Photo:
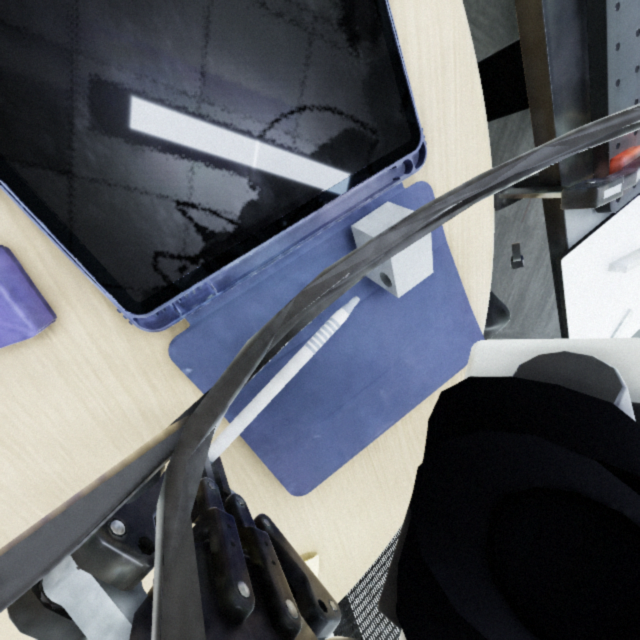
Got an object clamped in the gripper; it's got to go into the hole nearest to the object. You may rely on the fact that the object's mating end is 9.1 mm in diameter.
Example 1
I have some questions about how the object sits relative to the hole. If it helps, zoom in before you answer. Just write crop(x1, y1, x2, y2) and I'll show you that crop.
crop(320, 240, 420, 340)
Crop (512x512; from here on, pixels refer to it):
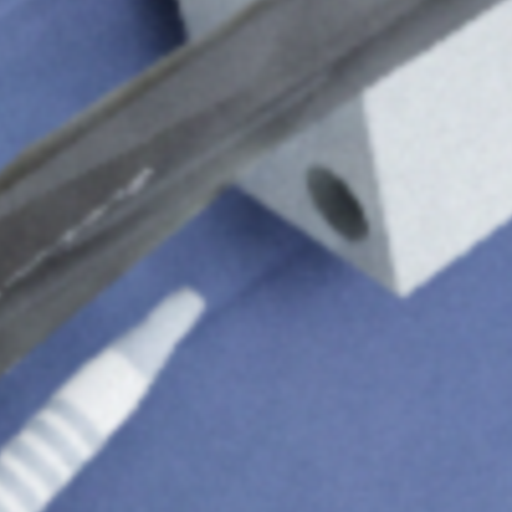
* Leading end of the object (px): [196, 294]
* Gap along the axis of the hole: 29.3 mm
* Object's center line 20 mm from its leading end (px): [99, 397]
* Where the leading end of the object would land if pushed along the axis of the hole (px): [360, 177]
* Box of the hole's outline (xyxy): [305, 164, 368, 242]
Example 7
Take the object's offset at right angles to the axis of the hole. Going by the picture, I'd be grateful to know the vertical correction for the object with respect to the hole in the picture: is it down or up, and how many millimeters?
Down, 1.2 mm
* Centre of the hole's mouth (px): [336, 204]
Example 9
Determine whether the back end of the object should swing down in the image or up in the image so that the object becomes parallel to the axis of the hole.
Up
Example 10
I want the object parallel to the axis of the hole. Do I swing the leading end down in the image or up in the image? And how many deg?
11° down
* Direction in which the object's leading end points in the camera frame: [0.68, -0.71, 0.18]
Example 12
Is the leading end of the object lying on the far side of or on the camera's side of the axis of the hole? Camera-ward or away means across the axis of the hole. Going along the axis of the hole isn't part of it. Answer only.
Camera's side
